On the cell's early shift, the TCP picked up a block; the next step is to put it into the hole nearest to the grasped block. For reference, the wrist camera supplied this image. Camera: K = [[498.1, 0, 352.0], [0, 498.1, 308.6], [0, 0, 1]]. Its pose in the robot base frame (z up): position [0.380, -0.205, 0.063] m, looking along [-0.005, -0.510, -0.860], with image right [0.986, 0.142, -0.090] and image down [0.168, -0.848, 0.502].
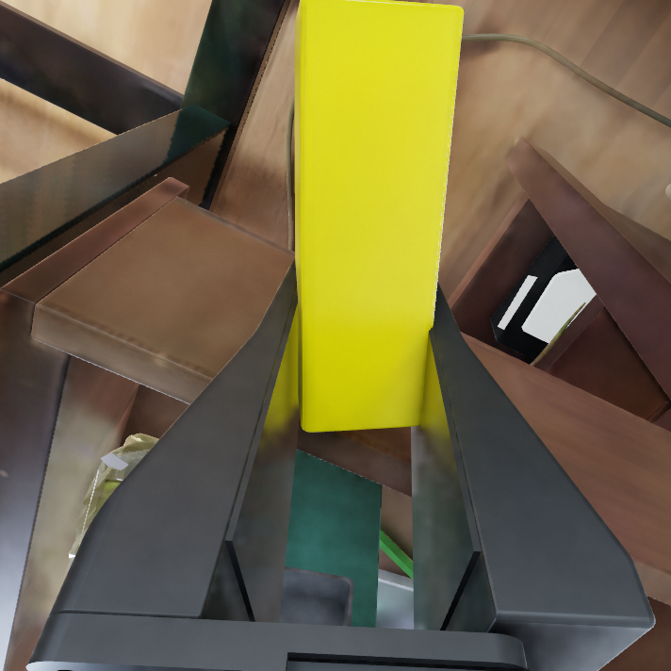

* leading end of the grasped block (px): (355,397)
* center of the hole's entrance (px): (304,616)
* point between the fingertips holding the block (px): (365,276)
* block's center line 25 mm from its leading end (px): (359,301)
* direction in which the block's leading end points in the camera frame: [-0.04, 0.93, 0.37]
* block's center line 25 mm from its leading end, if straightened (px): (371,310)
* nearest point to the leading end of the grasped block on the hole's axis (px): (340,405)
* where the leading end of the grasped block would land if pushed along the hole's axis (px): (315,607)
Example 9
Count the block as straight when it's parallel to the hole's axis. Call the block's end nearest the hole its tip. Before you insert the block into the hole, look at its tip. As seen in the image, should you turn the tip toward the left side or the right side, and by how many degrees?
The left side, 6.7 degrees
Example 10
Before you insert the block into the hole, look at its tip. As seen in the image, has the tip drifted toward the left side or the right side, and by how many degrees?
The right side, 6.7 degrees
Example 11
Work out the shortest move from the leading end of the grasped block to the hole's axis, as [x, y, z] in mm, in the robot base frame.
[-3.1, 0.0, 3.4]
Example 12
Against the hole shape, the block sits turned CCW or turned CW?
CCW
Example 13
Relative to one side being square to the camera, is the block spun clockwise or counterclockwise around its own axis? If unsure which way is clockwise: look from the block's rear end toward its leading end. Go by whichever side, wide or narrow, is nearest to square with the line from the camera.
counterclockwise
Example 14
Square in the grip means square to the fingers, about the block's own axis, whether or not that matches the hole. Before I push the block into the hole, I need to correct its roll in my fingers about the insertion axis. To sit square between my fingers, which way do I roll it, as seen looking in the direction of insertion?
Clockwise
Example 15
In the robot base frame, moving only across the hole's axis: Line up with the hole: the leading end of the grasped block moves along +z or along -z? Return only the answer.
+z
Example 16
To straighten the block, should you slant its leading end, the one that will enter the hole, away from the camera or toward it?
away
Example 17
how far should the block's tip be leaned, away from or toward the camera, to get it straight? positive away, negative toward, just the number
+8.9°
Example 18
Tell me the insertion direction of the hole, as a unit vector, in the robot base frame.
[0.00, -1.00, 0.00]
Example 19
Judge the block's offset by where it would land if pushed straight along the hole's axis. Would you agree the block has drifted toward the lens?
No
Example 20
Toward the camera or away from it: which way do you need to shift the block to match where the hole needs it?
Toward
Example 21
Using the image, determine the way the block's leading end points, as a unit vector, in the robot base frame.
[0.11, -0.98, 0.16]
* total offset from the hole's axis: 4.6 mm
